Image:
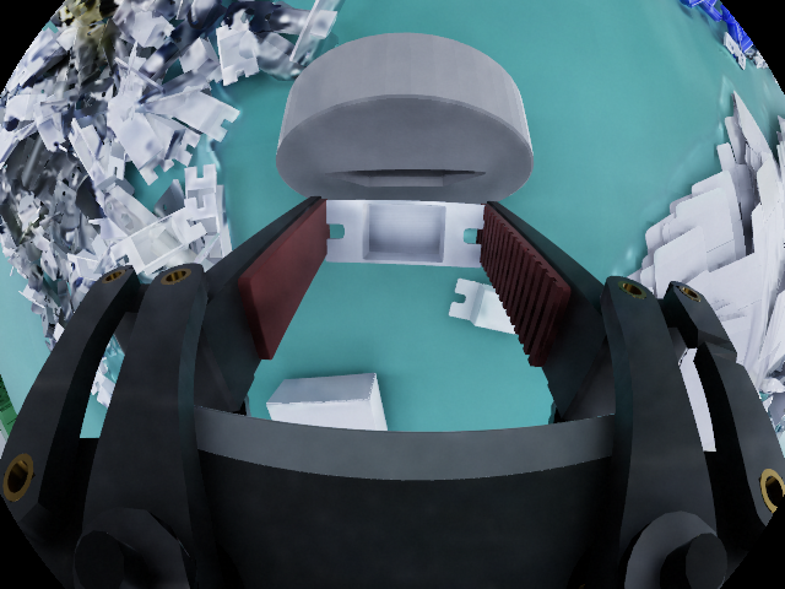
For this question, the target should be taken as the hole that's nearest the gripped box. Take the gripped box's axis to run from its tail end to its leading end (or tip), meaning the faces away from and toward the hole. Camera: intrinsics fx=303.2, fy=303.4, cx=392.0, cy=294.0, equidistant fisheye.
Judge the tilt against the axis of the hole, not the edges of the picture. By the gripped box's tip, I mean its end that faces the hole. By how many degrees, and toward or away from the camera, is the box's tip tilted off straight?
25 degrees, toward the camera.
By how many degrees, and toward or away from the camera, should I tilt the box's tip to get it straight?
25 degrees, away from the camera.
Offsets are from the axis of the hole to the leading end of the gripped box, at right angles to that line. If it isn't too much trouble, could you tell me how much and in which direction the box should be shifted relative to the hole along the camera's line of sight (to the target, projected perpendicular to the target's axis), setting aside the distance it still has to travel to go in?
1.8 mm toward the camera
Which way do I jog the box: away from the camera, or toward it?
toward
